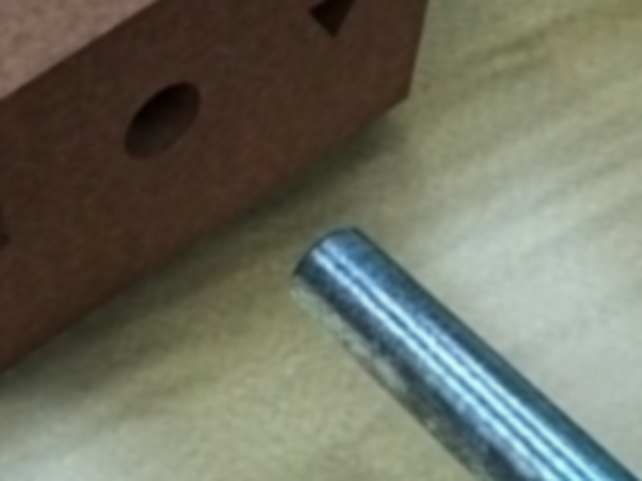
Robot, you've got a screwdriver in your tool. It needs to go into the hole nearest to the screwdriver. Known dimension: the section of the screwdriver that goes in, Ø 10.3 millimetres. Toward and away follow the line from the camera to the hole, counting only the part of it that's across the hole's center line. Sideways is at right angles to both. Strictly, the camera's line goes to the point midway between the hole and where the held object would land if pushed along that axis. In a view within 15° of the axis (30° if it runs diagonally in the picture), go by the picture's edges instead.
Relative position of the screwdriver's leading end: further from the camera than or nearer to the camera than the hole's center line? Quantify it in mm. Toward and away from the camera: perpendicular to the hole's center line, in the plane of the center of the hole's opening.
nearer, 2 mm
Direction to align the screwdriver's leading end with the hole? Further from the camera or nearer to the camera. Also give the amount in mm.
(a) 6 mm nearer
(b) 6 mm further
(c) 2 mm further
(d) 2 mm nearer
c
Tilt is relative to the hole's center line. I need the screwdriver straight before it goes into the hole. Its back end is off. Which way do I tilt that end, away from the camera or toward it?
Away from the camera.
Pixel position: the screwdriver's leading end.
(323, 262)
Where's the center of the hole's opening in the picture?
(162, 122)
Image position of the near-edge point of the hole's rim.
(144, 103)
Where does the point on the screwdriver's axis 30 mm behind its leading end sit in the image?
(530, 456)
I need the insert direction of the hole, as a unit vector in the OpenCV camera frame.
[-0.57, -0.72, 0.39]
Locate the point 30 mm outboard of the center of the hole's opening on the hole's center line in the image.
(323, 292)
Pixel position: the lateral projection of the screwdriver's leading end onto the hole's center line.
(313, 281)
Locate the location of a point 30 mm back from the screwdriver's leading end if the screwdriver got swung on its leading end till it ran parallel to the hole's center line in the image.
(521, 469)
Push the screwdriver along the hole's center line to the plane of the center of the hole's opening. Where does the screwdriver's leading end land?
(168, 101)
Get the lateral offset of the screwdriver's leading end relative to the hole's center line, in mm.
3 mm
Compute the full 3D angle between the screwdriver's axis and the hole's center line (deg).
5°
